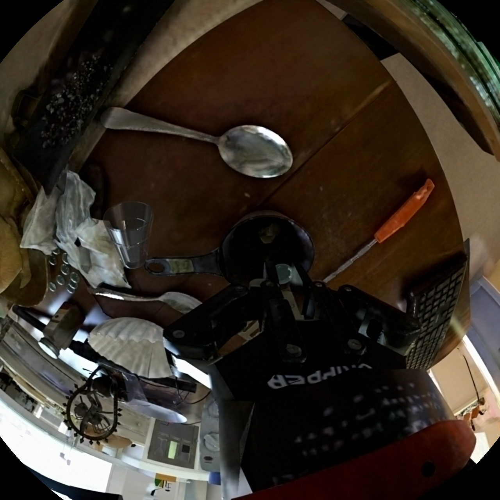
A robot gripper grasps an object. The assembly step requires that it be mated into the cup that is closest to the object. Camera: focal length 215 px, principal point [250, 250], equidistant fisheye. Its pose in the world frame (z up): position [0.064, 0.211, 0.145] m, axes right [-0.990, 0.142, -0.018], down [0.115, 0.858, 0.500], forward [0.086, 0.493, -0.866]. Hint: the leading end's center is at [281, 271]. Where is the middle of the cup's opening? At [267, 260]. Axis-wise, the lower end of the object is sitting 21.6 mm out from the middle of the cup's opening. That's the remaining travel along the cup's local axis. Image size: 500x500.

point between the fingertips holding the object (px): [280, 272]
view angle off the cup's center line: 33 degrees
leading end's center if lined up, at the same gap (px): [268, 274]
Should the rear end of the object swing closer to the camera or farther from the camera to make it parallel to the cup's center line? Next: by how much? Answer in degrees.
closer, 4 degrees
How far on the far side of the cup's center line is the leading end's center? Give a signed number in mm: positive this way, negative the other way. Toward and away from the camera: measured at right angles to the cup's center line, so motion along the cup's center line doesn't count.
-1
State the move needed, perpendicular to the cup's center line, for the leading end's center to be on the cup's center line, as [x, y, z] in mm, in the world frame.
[10.4, 1.6, 0.0]
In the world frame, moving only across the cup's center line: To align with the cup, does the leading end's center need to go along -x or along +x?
+x
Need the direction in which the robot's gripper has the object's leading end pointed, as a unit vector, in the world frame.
[0.01, -0.07, -1.00]
